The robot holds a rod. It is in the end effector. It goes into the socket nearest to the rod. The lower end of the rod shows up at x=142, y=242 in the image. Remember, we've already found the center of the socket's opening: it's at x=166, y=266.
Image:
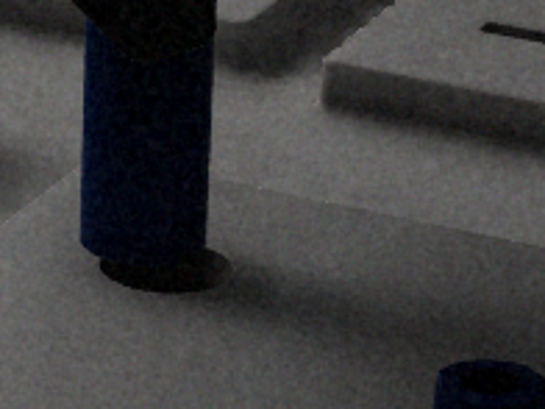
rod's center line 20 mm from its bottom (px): x=148, y=95
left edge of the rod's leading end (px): x=79, y=240
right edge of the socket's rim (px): x=233, y=269
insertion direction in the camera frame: [-0.07, 0.91, 0.40]
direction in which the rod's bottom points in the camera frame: [-0.06, 0.91, 0.41]

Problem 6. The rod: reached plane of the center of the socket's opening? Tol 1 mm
no
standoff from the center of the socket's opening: 2.7 mm
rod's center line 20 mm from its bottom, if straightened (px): x=149, y=94
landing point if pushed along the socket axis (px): x=141, y=262

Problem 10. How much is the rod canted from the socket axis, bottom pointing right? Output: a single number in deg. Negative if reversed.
1

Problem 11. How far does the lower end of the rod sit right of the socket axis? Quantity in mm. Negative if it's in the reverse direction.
-3.2
